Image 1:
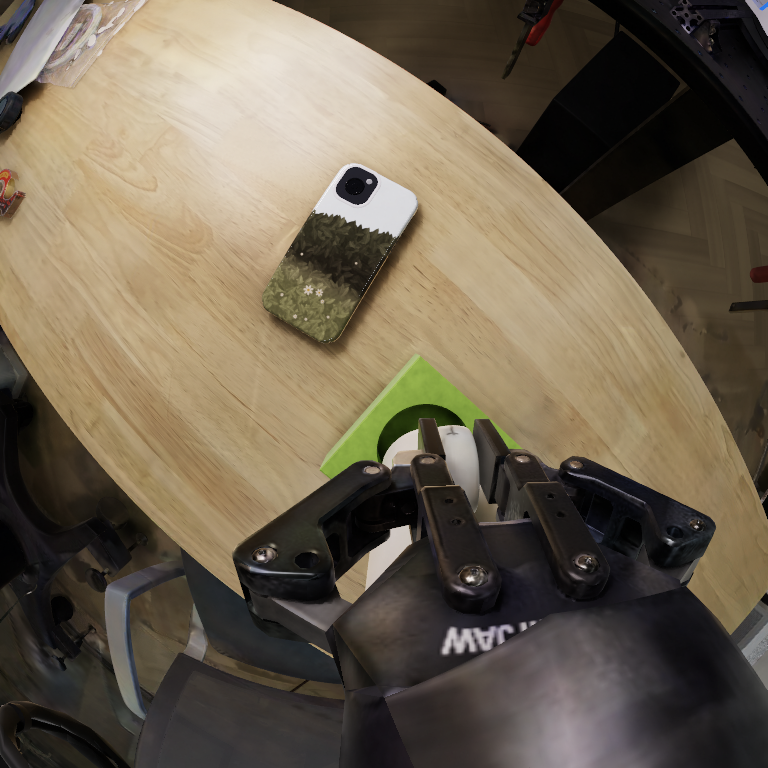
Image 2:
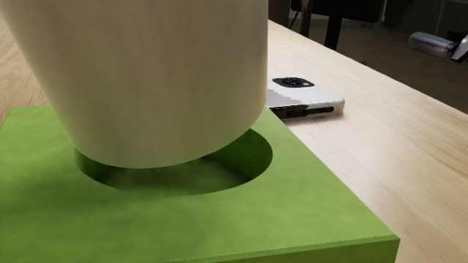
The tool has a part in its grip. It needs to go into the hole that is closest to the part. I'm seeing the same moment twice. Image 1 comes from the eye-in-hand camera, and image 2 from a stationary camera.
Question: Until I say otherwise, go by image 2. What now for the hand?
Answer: Swing the part's back end 12° right and 13° to the far side, pivoting on its leading end. Move the part 2.7 mm right and 5.8 mm to the far side. Then guide it straight in.
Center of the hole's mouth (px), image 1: (424, 451)
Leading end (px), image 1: (429, 466)
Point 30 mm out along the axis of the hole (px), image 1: (429, 464)
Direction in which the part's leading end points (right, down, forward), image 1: [0.01, -0.42, 0.91]
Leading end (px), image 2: (168, 104)
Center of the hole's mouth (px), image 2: (175, 145)
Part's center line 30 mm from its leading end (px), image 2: (148, 23)
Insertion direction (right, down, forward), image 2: [-0.06, 0.92, 0.38]
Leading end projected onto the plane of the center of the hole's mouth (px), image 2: (168, 152)
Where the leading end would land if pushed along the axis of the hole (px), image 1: (426, 458)
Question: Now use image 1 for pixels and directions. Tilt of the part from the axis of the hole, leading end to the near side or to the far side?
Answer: Near side
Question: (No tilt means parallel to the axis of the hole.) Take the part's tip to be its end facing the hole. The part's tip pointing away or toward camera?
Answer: toward
